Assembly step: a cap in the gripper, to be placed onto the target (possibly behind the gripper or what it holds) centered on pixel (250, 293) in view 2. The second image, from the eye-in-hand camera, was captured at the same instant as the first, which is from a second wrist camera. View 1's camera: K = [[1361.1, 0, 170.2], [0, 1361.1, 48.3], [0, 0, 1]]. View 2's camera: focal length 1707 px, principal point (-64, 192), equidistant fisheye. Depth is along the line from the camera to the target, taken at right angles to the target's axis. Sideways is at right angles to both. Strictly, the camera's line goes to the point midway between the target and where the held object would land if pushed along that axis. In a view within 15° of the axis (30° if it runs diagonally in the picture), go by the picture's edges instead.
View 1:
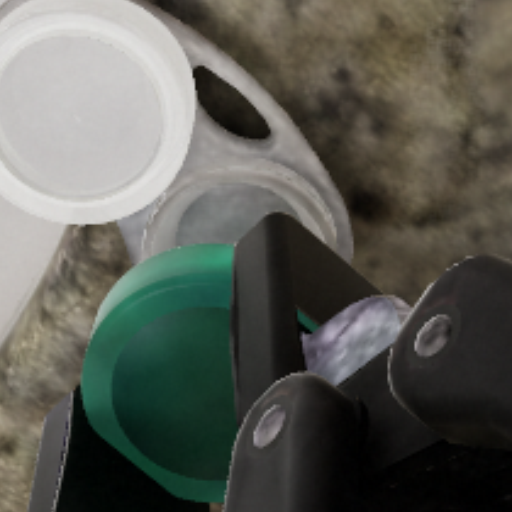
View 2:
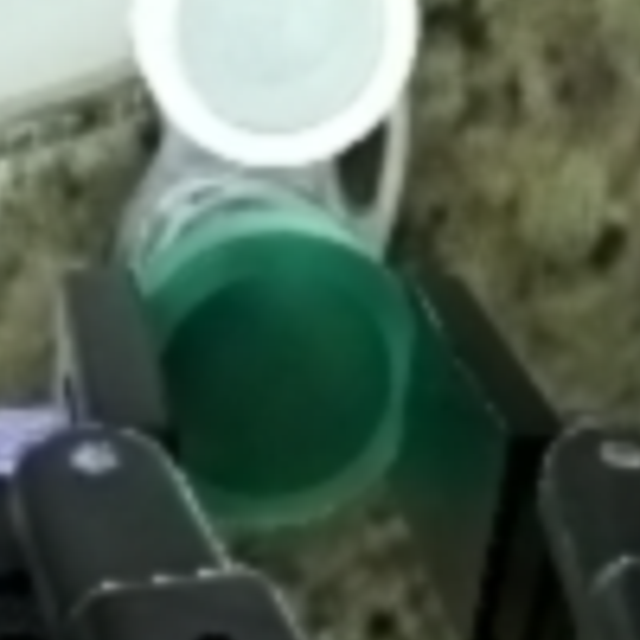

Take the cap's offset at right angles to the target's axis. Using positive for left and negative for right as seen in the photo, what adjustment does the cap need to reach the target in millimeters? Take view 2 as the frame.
-2.2 mm
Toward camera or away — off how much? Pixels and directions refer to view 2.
1.6 mm toward the camera.
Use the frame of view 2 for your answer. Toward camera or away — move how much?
1.6 mm away from the camera.
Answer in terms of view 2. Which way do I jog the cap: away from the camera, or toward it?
away
